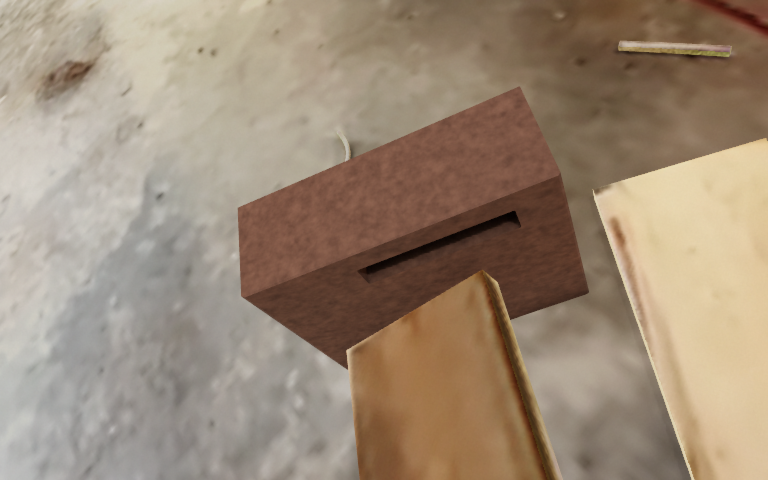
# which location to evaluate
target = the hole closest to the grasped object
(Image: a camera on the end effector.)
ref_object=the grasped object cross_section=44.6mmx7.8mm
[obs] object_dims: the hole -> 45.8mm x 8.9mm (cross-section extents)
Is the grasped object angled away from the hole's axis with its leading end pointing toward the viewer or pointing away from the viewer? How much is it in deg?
11° away
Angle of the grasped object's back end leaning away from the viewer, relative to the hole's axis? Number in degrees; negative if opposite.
-11
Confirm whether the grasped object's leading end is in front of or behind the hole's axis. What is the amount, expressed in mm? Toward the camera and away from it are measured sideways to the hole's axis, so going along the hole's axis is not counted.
2 mm behind
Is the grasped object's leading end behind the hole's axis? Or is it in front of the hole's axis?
behind
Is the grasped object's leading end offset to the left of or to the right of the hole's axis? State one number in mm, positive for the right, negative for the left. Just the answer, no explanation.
-10
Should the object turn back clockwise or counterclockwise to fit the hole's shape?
clockwise
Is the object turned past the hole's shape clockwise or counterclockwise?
counterclockwise
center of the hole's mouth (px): (438, 249)
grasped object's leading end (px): (418, 316)
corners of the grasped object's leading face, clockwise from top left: (345, 349), (480, 265), (497, 280), (364, 360)
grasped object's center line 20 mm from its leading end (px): (431, 383)
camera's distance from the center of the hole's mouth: 15.8 cm
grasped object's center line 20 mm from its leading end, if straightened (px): (435, 389)
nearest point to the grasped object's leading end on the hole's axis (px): (453, 304)
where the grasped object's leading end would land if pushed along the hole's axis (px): (405, 260)
